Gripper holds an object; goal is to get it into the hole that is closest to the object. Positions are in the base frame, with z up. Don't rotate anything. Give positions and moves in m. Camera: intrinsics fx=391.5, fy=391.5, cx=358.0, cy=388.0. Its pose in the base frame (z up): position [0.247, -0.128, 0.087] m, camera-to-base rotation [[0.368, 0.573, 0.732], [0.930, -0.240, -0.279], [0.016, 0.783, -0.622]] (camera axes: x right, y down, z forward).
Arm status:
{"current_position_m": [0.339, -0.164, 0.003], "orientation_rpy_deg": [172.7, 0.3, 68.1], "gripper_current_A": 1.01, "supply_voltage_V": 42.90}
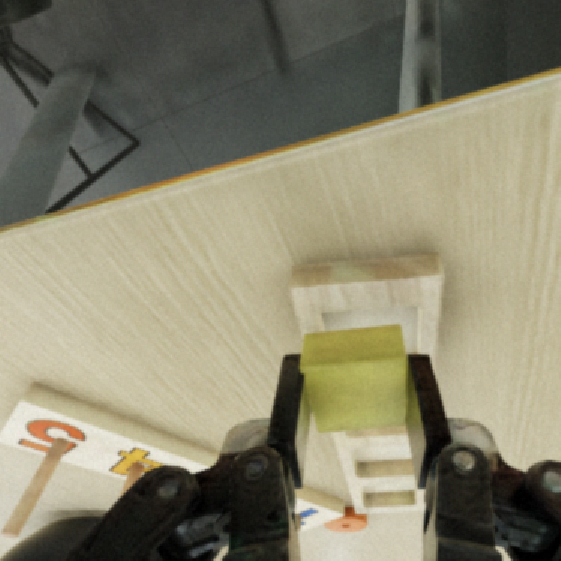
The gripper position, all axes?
[0.339, -0.164, 0.003]
